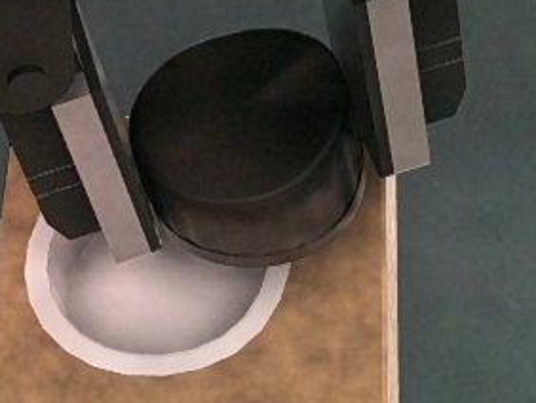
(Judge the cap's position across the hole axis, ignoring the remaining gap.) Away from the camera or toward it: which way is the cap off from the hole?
away
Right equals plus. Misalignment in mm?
17.1 mm
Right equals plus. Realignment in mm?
-17.1 mm
